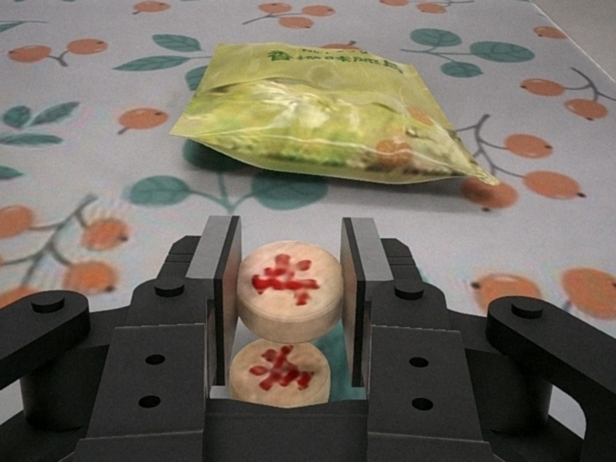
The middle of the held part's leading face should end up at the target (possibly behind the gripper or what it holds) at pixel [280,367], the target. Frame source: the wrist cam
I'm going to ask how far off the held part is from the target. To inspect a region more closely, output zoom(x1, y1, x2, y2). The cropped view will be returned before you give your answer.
zoom(180, 250, 390, 460)
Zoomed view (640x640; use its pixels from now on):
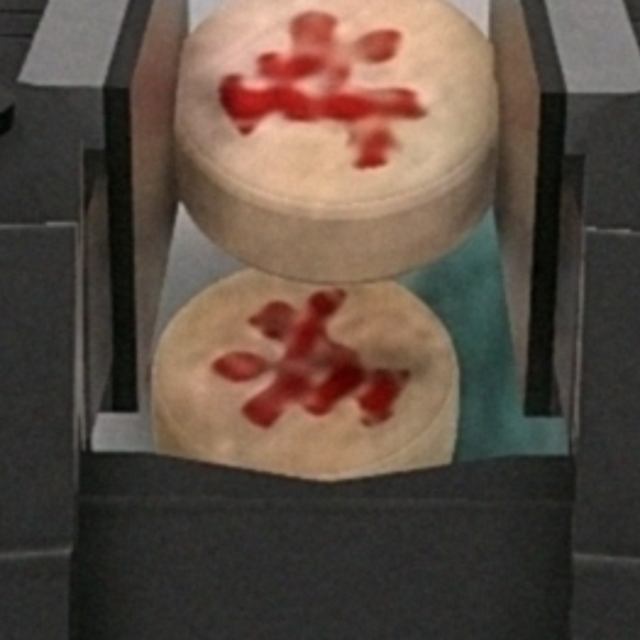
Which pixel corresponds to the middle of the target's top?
(305, 358)
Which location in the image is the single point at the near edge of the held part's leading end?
(336, 295)
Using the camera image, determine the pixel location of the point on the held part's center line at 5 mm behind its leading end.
(337, 120)
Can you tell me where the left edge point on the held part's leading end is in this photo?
(172, 166)
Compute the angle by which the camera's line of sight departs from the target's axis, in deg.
45 degrees
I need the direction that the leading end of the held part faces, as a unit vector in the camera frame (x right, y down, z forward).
[-0.02, 0.75, 0.66]
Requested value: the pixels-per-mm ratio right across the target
12.5
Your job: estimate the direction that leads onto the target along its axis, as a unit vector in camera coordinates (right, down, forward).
[-0.03, 0.83, 0.56]
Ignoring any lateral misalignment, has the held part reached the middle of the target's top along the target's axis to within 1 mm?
no
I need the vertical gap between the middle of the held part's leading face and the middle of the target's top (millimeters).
20 mm
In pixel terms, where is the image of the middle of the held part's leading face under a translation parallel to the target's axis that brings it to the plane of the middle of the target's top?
(334, 357)
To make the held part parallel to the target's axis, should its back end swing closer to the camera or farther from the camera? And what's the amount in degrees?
farther, 7 degrees
